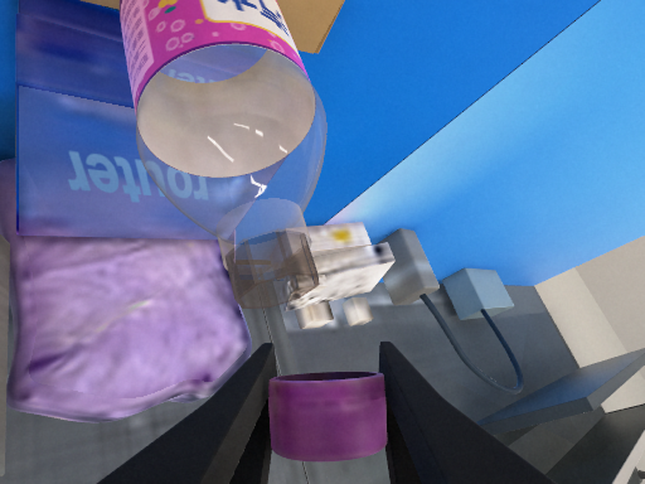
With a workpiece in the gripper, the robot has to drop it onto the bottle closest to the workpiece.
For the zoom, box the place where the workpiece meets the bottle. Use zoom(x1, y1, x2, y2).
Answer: zoom(130, 224, 390, 484)
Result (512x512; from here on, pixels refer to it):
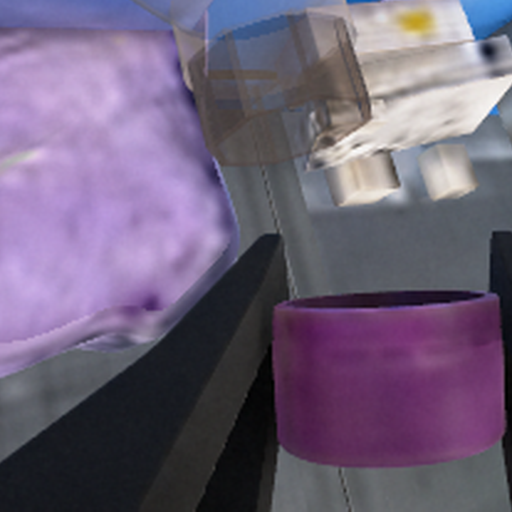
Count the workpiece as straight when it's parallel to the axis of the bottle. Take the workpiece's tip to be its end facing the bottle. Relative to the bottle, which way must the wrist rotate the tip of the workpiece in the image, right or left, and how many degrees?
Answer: Left, 15 degrees
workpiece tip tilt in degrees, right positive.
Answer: 15
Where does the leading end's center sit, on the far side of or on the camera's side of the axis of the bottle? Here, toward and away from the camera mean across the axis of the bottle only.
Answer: far side
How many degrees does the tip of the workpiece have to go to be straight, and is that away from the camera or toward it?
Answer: 11°, away from the camera
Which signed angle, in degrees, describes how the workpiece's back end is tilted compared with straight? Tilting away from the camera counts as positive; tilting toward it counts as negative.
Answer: +11°
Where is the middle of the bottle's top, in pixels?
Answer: (293, 133)
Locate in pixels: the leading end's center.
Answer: (385, 298)
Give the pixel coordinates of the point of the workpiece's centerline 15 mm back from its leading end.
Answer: (391, 421)
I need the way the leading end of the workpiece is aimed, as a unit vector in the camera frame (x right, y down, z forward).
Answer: [-0.04, -0.97, 0.24]
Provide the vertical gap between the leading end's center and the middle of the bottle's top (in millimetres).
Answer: 25 mm
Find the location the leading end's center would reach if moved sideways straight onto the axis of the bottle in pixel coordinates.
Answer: (343, 310)
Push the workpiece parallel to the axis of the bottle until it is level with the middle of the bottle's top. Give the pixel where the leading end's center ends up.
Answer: (334, 127)
